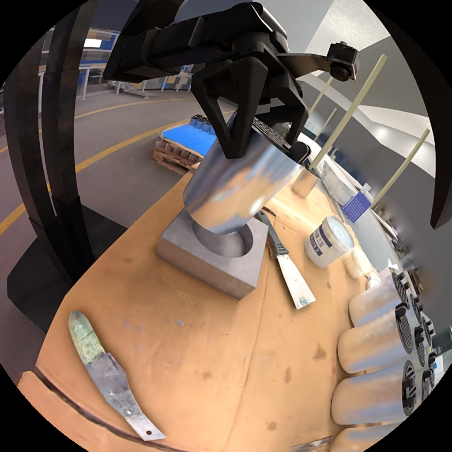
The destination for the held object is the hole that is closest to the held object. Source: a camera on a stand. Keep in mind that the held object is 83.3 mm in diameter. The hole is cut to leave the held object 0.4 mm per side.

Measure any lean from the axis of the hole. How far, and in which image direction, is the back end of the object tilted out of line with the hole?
9° to the right

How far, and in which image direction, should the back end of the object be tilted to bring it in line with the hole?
9° to the left

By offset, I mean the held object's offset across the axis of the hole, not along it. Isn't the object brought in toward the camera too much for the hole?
No

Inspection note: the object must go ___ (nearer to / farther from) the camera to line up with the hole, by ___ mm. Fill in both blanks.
Nearer to, 6.9 mm

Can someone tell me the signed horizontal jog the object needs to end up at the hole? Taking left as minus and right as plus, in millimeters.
+24.5 mm

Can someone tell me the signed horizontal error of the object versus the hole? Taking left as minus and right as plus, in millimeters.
-24.5 mm
